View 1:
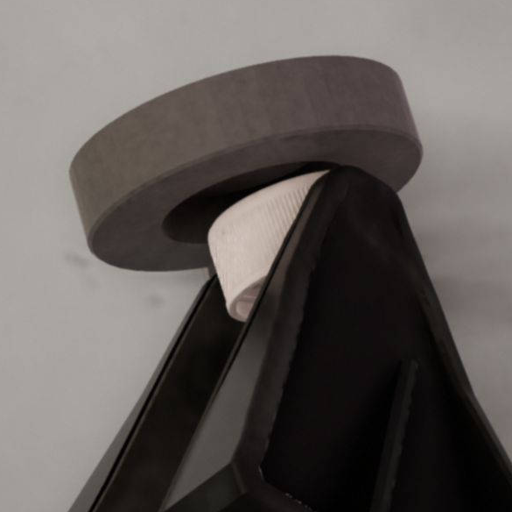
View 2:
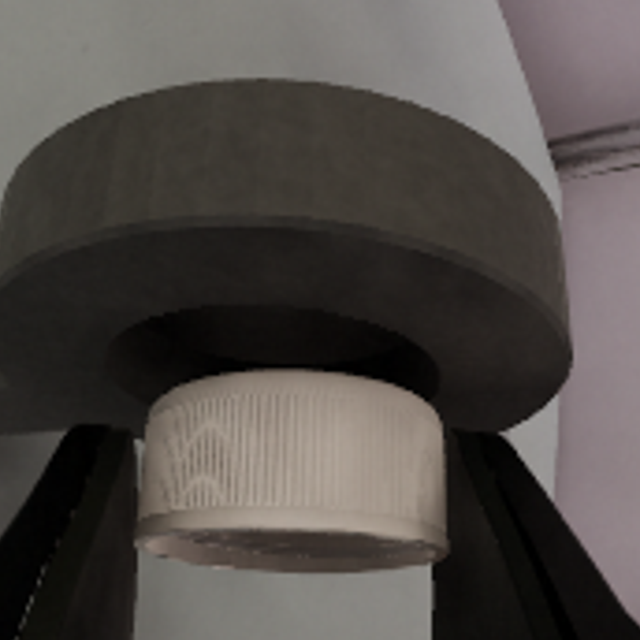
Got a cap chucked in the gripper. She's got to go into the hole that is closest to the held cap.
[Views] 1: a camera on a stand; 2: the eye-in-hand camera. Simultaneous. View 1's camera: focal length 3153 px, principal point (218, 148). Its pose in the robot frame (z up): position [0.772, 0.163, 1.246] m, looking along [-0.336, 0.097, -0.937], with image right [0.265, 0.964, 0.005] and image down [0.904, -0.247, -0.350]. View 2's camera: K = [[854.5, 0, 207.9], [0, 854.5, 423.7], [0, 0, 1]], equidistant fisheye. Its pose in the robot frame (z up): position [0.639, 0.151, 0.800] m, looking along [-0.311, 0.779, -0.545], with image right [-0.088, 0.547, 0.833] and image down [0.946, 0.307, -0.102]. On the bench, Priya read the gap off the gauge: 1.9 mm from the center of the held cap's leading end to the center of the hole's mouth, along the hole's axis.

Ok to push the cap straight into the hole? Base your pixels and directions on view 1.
No. Tilt the cap's rear end 2.4° left, pivoting on its leading end. Shift the cap 5.1 mm left. Then push it straight in.
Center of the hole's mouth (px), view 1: (257, 203)
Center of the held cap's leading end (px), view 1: (290, 206)
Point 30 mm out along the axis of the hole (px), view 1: (307, 374)
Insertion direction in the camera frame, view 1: [-0.26, -0.90, 0.34]
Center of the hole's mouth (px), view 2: (271, 380)
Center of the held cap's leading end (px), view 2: (295, 415)
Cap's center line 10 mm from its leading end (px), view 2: (291, 514)
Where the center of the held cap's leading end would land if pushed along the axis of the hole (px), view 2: (296, 397)
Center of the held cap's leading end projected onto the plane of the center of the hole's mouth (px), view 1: (287, 195)
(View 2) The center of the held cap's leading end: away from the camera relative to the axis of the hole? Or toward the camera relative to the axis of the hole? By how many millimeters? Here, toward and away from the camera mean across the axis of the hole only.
Away, 4.4 mm
